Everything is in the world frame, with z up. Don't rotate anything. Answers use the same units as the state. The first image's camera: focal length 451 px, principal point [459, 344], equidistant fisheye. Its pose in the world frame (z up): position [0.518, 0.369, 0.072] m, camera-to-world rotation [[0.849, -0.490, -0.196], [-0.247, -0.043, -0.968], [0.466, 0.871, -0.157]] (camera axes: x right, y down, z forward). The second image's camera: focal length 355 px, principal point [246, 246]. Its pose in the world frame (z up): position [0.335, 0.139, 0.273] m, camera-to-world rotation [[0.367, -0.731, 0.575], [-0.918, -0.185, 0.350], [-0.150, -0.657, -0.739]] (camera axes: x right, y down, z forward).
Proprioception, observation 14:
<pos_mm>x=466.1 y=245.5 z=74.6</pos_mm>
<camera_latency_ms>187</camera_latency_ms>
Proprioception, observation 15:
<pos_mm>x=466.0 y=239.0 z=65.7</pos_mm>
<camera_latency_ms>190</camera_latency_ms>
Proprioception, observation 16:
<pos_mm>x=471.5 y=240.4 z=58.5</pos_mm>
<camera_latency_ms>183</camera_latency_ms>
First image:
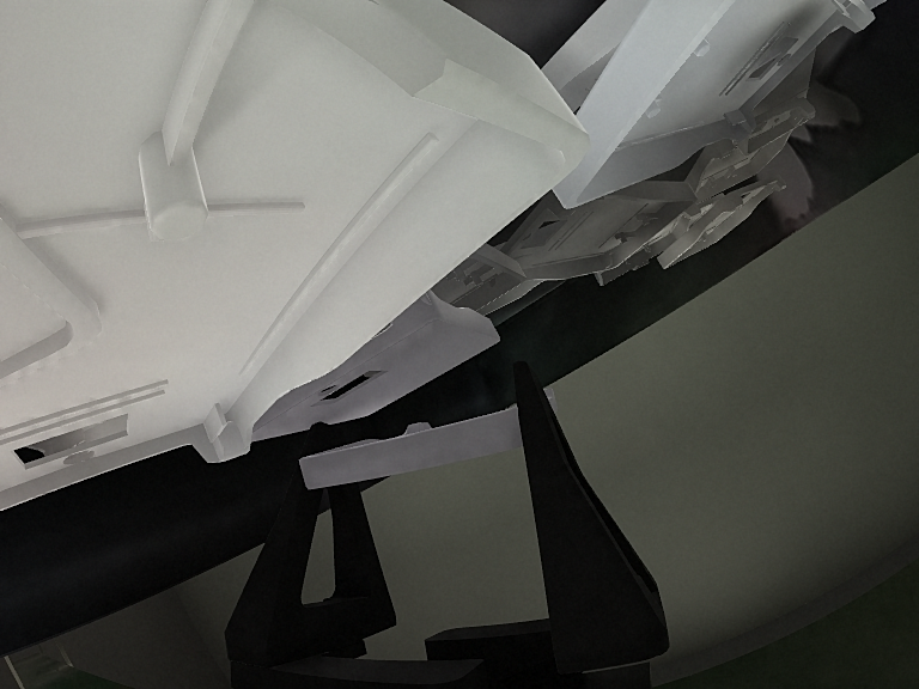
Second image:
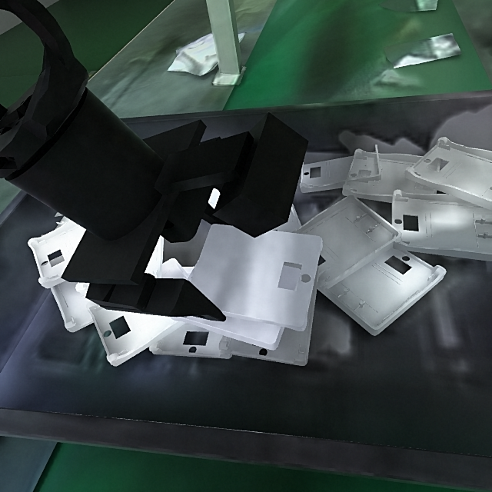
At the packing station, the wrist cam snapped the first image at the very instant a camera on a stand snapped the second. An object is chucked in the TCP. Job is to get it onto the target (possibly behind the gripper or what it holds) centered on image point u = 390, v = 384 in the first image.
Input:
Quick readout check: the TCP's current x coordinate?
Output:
471.5 mm
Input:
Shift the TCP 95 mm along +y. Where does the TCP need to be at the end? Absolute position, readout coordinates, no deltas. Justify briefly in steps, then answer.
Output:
Now at x=471.5 y=240.4 z=58.5
Move by x=0.0 y=95.0 z=0.0
x: 471.5 + 0.0 = 471.5
y: 240.4 + 95.0 = 335.4
z: 58.5 + 0.0 = 58.5
Answer: x=471.5 y=335.4 z=58.5
